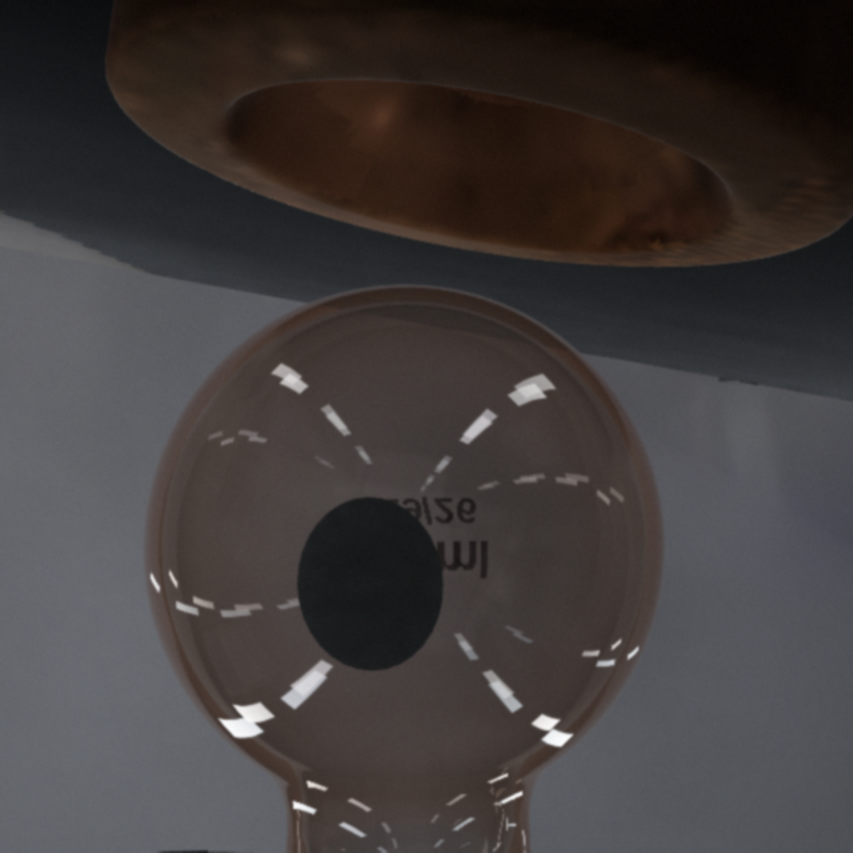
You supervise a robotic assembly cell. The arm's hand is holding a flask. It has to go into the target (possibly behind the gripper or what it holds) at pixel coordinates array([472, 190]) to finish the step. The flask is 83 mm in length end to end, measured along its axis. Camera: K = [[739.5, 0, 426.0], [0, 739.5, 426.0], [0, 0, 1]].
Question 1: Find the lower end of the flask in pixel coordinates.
[404, 297]

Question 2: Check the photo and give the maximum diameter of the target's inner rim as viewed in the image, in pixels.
516 px

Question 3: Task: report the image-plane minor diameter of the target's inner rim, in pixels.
141 px

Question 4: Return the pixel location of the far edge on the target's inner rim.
[458, 236]

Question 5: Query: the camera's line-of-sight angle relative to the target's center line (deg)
76 degrees

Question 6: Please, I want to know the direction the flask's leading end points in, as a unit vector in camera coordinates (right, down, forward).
[-0.01, -0.99, 0.14]

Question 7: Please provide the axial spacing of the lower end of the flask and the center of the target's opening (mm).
14.1 mm

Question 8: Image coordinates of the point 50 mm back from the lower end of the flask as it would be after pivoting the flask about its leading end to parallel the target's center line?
[327, 741]

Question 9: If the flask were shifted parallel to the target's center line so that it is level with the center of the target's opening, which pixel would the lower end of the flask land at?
[427, 165]

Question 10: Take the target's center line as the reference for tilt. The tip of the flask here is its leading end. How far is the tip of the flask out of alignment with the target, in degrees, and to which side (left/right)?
10 degrees, left

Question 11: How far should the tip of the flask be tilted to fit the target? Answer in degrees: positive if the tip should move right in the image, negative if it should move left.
+10°

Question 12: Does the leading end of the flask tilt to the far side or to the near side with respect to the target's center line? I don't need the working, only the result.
far side

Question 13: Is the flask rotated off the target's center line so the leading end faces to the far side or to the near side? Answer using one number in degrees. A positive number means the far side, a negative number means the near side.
12

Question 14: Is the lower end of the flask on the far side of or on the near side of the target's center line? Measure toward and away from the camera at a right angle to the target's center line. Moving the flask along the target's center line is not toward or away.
near side
